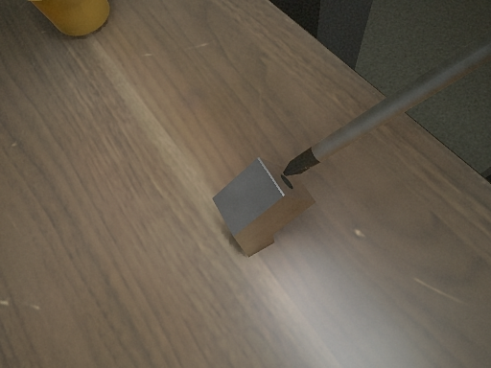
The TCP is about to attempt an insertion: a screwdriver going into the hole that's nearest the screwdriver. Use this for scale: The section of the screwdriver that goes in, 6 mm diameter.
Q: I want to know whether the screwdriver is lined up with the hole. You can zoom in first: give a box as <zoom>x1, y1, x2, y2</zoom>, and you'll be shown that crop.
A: <zoom>250, 110, 360, 220</zoom>
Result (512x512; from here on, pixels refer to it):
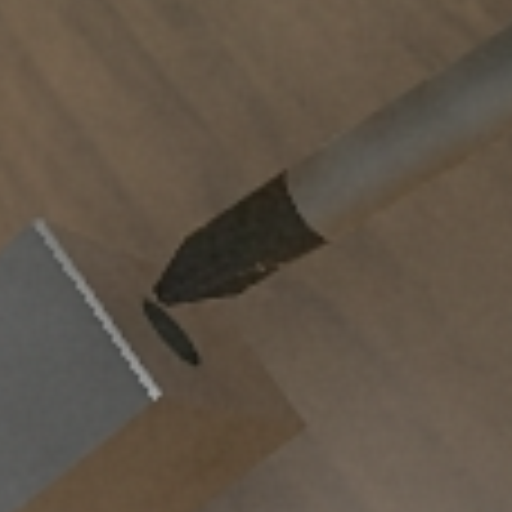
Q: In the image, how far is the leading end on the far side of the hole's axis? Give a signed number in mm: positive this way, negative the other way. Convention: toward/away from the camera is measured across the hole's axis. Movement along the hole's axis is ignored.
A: -6
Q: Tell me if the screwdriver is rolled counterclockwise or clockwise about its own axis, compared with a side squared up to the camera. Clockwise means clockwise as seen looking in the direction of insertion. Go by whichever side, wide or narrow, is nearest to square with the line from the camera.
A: Clockwise
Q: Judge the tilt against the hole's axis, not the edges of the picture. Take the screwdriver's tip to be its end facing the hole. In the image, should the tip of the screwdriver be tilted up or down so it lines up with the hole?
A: down
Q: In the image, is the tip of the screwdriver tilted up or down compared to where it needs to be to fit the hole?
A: up
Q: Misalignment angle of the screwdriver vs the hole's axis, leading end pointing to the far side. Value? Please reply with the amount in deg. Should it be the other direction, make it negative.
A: +15
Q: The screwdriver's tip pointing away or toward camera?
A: away
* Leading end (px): (160, 297)
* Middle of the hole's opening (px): (171, 333)
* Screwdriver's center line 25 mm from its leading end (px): (451, 118)
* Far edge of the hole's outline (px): (179, 326)
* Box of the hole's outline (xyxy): [142, 300, 199, 366]
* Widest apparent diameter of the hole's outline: 84 px
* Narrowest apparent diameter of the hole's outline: 21 px
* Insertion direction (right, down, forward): [-0.71, 0.62, 0.34]
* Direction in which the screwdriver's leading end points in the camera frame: [-0.68, 0.45, 0.57]
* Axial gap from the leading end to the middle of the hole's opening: 3 mm
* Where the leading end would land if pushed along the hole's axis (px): (134, 318)
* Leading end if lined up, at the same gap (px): (196, 312)
